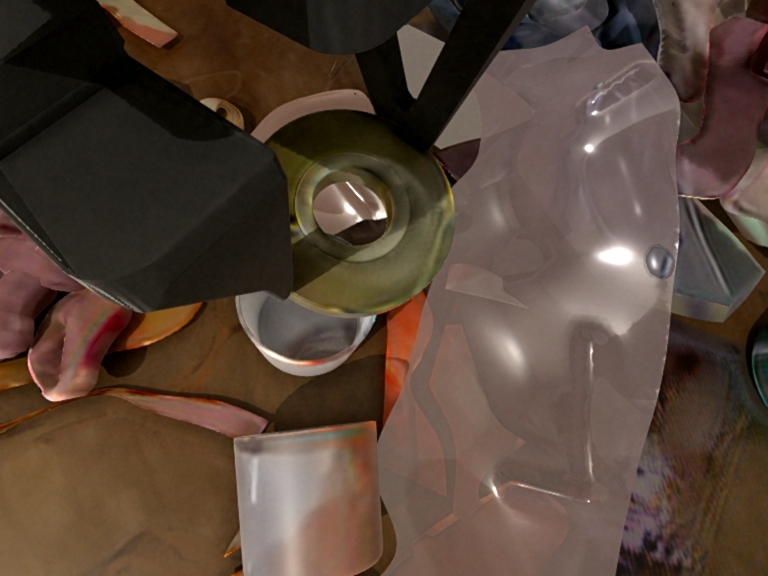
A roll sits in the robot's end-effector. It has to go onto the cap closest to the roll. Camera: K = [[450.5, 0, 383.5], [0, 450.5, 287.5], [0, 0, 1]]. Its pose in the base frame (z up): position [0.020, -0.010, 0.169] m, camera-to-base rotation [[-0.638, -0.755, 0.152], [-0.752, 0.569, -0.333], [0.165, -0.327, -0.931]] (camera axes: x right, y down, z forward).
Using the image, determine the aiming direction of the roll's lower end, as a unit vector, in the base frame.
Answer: [0.13, -0.04, -0.99]
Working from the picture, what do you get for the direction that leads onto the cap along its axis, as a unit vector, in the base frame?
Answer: [0.00, 0.00, -1.00]
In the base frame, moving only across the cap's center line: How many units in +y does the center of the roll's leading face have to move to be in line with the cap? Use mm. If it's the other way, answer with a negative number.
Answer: 19.0
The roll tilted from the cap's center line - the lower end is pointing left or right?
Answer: left
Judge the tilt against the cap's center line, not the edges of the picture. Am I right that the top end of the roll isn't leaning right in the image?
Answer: No
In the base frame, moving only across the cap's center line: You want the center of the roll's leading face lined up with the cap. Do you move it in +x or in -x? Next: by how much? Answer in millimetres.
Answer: 6.7 mm -x
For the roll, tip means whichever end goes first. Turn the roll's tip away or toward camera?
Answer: toward
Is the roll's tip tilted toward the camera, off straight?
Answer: No.
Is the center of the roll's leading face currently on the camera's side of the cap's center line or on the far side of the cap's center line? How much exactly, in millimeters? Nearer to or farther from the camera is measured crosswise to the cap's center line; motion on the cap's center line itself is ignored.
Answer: 18.2 mm to the far side
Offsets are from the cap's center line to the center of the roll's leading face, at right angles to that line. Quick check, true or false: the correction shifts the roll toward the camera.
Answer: True
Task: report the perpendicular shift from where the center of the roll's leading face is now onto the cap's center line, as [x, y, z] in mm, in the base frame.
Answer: [-6.7, 19.0, 0.0]
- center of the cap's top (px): (309, 293)
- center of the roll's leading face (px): (348, 218)
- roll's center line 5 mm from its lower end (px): (351, 212)
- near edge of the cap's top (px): (299, 365)
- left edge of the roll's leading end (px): (245, 200)
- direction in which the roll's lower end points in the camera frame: [-0.22, 0.20, 0.95]
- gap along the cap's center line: 17.7 mm
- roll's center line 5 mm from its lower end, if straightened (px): (350, 210)
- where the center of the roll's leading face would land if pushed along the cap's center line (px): (343, 244)
